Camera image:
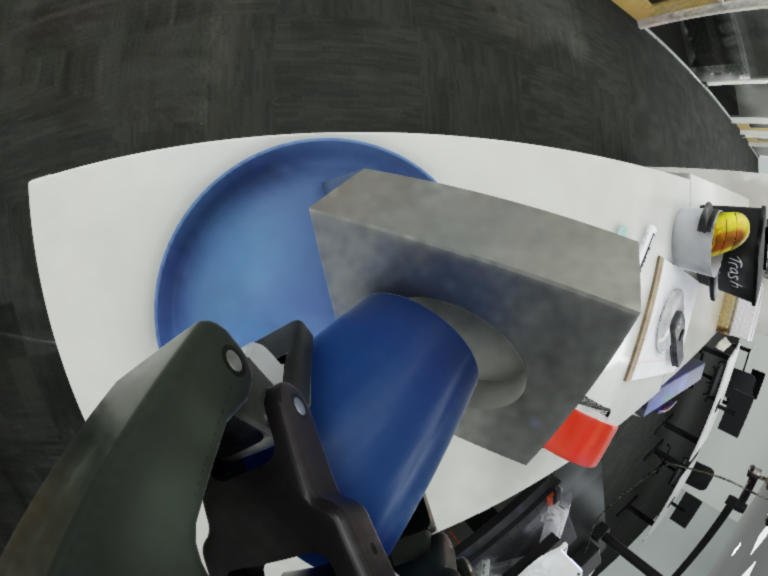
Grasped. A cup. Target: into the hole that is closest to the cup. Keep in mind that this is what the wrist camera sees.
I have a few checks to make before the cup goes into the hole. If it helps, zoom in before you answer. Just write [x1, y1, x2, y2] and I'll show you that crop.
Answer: [260, 210, 580, 530]
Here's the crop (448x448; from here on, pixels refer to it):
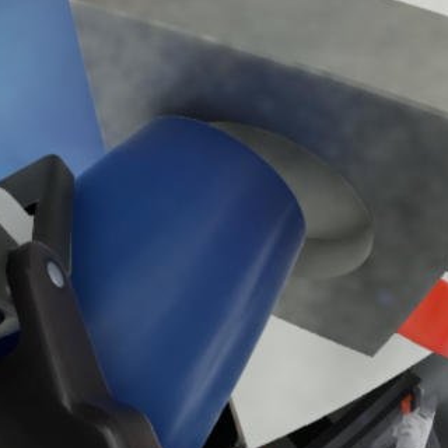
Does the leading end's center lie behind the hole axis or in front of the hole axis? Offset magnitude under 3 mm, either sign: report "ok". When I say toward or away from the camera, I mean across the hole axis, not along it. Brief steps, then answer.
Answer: Leading end at (218, 190), hole at (262, 210)
Gap along the axis ≈ 2.5 mm
Pushed straight in, it lands at (222, 184)
Its miss has a component of 1.8 px toward the viewer
Scale that way ≈ 1.86 px/mm
Offset = 1.8 / 1.86 = 1.0 mm
Answer: ok
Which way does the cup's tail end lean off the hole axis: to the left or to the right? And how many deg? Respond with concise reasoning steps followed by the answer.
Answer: Leading end at (218, 190)
50 mm back along its center line: (107, 329)
If it were straight, that would be at (118, 334)
The difference has a component of 13.2 px to the left
At about 4.08 px/mm, that's 13.2 / 4.08 = 3.2 mm
Its tail end leans asin(3.2 / 50) = 4° that way, so its leading end points to the right
Answer: 4° left
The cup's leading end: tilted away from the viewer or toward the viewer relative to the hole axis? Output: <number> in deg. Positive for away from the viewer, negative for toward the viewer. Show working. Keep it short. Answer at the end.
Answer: If it were straight, the cup would be seen about 58° from end-on
It's seen about 62° from end-on
Its tail end leans 62 - 58 = 4° away from the viewer, so its leading end points toward the viewer
Answer: -4
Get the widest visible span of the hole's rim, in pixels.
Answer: 228
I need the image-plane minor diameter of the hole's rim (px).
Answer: 126
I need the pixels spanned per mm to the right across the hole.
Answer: 3.4
